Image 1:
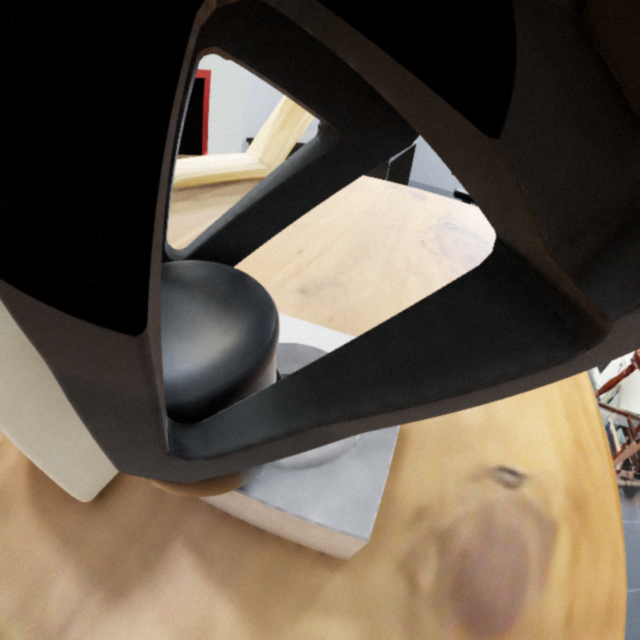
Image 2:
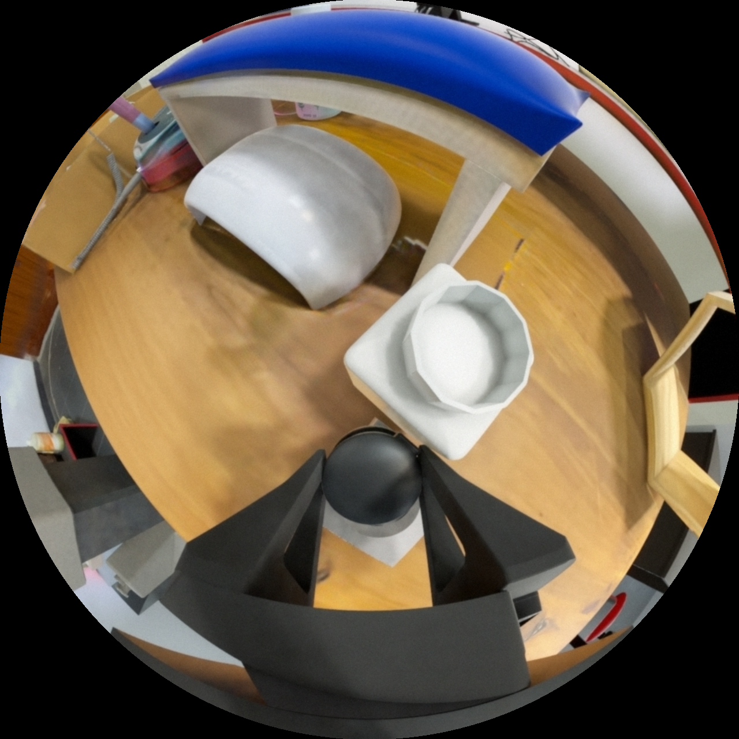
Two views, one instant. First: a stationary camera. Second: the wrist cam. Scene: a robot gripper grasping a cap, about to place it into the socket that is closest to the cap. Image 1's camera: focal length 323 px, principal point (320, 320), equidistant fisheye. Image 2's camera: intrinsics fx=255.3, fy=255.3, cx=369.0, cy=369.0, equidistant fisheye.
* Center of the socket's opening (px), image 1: (290, 397)
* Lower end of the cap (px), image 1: (201, 417)
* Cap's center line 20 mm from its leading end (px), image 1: (186, 365)
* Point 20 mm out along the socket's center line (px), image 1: (293, 346)
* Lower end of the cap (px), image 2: (372, 465)
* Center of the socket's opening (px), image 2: (380, 504)
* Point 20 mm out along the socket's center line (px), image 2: (384, 519)
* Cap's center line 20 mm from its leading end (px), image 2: (374, 474)
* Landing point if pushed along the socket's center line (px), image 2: (371, 463)
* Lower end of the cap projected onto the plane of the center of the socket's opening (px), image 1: (203, 425)

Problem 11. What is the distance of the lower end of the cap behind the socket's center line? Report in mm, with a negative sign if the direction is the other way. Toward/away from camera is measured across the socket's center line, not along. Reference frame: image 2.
-25.7

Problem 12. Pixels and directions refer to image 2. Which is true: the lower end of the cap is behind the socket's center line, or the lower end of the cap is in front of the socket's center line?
In front
